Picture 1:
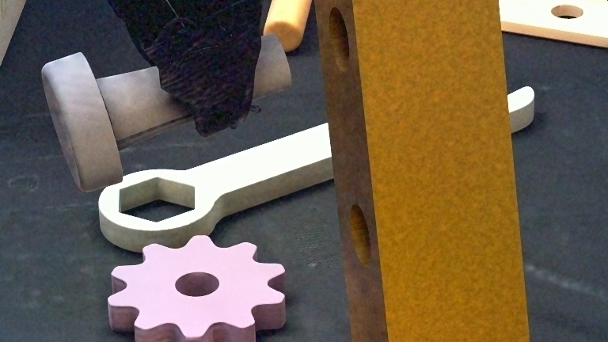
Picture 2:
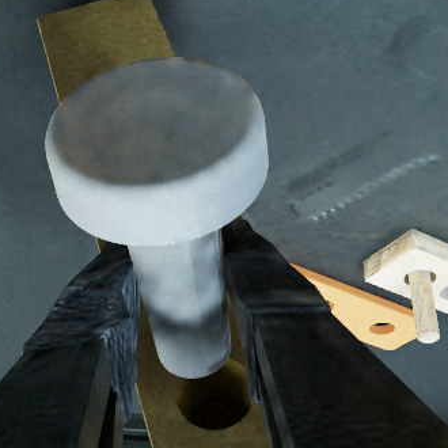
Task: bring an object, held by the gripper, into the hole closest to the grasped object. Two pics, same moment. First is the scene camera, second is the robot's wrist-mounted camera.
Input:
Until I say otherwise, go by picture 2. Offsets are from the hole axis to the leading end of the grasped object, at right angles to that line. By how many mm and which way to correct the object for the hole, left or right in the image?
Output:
2.3 mm right
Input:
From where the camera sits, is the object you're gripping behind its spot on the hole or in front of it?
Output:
Behind
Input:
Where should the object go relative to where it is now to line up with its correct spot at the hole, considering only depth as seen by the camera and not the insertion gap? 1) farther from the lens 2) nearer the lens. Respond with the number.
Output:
2
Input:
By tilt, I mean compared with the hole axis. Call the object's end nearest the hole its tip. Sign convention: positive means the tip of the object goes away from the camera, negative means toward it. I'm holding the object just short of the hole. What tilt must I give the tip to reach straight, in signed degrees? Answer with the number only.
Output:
9
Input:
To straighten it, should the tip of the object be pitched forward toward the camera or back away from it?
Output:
The tip should be pitched back away from the camera.
